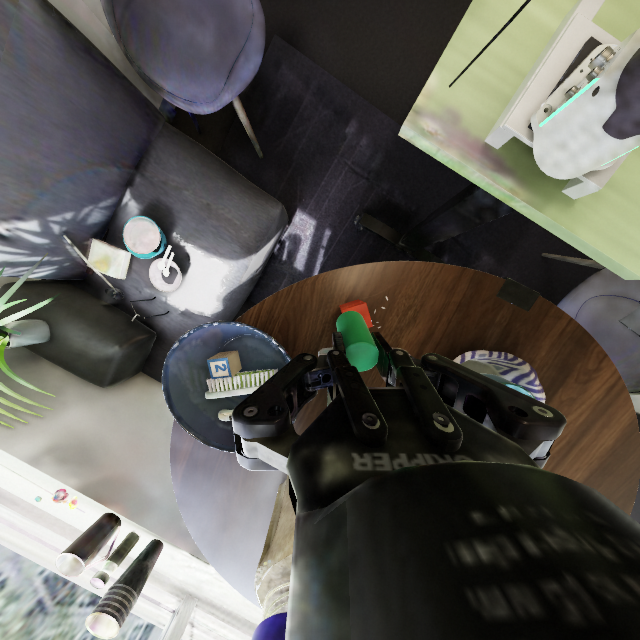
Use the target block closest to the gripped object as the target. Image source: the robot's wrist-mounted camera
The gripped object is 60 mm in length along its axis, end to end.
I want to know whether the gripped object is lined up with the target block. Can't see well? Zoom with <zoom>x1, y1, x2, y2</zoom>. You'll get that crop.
<zoom>300, 280, 400, 380</zoom>
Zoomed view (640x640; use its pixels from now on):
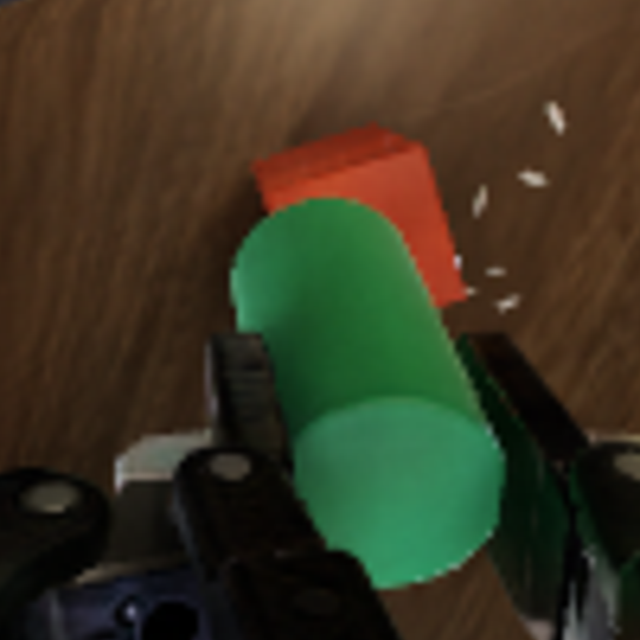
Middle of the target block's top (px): (367, 245)
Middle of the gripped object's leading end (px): (320, 274)
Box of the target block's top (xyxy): [265, 143, 468, 344]
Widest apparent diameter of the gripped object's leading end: 179 px
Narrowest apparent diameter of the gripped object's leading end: 152 px
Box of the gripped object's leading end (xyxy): [231, 195, 409, 349]
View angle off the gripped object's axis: 29°
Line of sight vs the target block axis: 12°
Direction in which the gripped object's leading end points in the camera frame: [0.00, -0.45, 0.89]
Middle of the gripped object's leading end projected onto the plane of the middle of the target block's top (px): (310, 256)
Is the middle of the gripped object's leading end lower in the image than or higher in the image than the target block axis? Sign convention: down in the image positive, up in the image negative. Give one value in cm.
+0.2
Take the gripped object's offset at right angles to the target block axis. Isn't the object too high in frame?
No
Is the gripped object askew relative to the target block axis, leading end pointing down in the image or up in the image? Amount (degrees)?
Up, 17°
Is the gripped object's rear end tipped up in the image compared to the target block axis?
No
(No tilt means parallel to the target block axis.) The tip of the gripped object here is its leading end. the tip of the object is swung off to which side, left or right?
left
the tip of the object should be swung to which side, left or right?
right
